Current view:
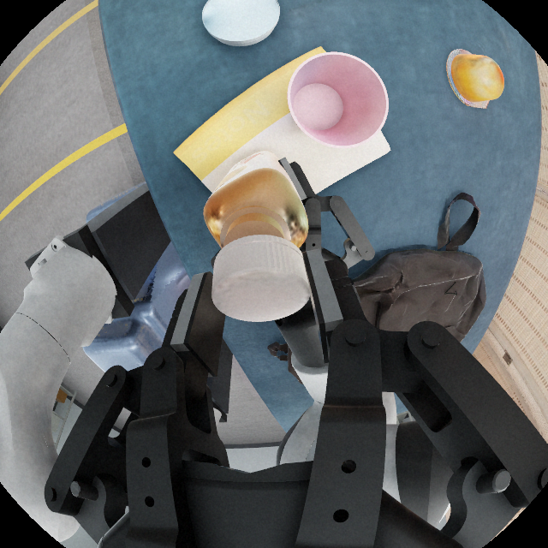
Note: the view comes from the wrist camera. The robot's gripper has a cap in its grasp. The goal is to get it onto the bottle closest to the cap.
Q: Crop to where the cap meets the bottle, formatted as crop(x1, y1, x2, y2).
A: crop(190, 180, 340, 330)
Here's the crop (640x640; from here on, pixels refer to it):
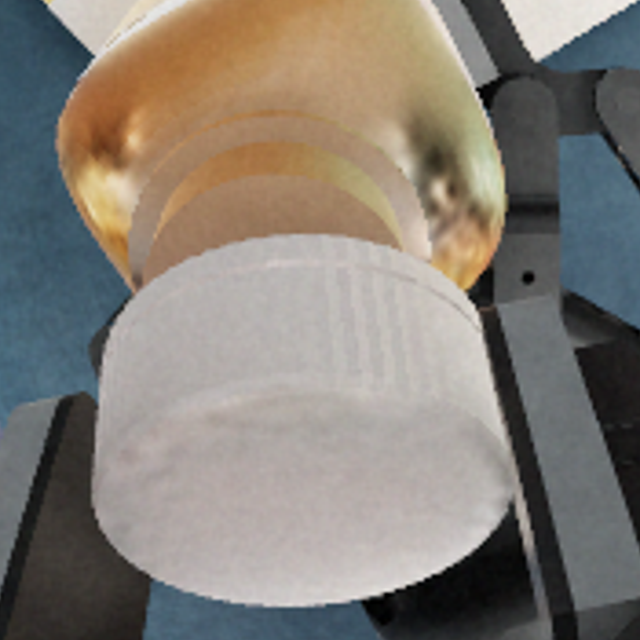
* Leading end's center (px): [296, 373]
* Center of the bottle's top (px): [274, 301]
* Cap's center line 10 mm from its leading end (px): [301, 455]
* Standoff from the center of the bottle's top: 18.6 mm
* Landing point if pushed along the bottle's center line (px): [297, 284]
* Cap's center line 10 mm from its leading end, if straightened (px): [295, 433]

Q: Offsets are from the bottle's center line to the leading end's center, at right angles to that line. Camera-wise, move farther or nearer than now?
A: Farther

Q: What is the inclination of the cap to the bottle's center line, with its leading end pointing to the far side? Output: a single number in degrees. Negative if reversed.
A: -18

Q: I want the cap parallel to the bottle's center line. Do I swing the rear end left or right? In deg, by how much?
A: 4° left

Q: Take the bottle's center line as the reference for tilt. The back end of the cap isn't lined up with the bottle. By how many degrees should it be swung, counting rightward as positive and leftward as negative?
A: -4°
